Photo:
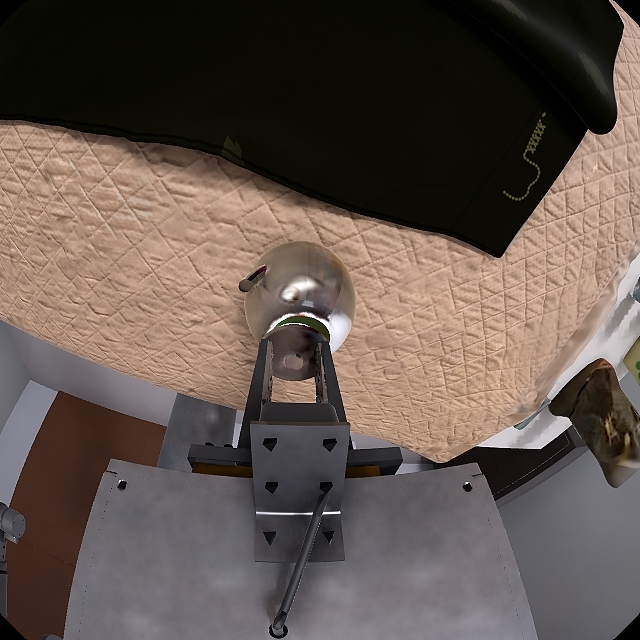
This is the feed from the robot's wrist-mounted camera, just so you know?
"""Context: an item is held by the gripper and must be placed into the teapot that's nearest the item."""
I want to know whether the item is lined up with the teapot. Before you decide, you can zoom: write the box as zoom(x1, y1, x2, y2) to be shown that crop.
zoom(200, 270, 350, 420)
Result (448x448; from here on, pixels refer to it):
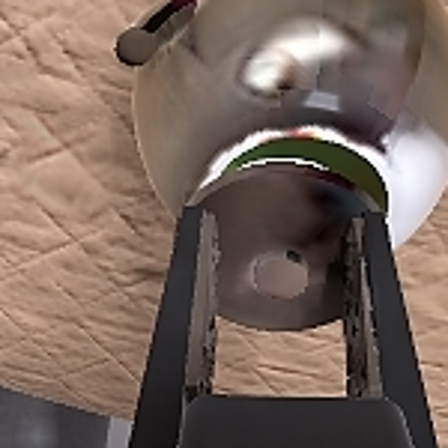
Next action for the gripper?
Tilt the item's tail end 4 degrees away from the camera, pivoting on its leading end. Move the item 4 mm right. Then slide it straight in.
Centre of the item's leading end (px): (282, 224)
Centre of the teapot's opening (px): (300, 207)
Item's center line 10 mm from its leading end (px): (281, 254)
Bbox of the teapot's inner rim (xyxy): [210, 137, 388, 268]
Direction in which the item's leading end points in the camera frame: [-0.06, -0.57, 0.82]
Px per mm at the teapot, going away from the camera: 3.3
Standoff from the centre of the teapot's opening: 6 mm
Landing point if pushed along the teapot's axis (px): (282, 206)
